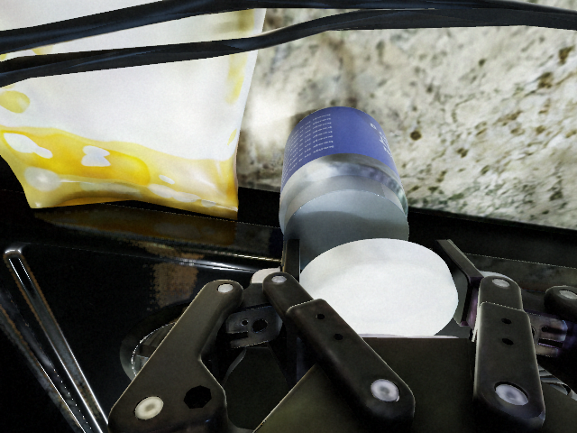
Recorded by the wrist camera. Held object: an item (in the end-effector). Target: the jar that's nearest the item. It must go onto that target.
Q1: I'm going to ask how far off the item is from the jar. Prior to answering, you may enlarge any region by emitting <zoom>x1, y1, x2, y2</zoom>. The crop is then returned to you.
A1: <zoom>180, 120, 470, 410</zoom>
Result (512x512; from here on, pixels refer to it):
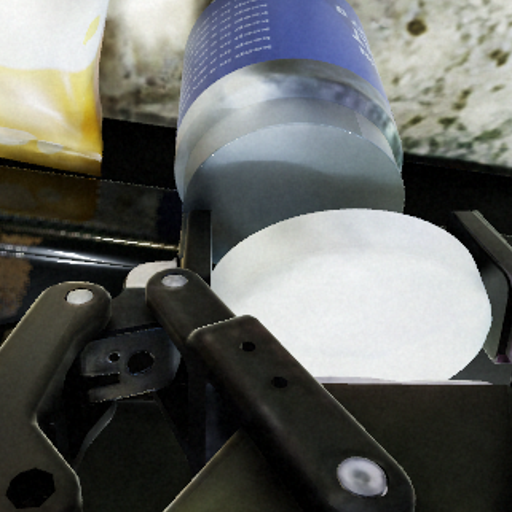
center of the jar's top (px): (292, 213)
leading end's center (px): (337, 302)
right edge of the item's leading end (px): (479, 285)
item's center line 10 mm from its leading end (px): (344, 338)
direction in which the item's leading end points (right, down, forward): [0.03, -0.66, 0.75]
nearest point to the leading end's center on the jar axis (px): (301, 278)
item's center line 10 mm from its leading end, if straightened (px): (344, 337)
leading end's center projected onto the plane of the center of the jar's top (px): (325, 237)
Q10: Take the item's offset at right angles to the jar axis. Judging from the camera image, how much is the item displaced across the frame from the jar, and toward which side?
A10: 7.6 mm toward the right
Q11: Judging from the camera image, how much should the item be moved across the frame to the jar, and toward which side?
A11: 7.6 mm toward the left
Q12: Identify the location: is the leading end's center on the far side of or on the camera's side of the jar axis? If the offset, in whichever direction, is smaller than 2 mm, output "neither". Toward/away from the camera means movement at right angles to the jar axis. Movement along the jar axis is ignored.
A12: far side
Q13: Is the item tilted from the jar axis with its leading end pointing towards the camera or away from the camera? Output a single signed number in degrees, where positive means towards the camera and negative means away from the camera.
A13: +1
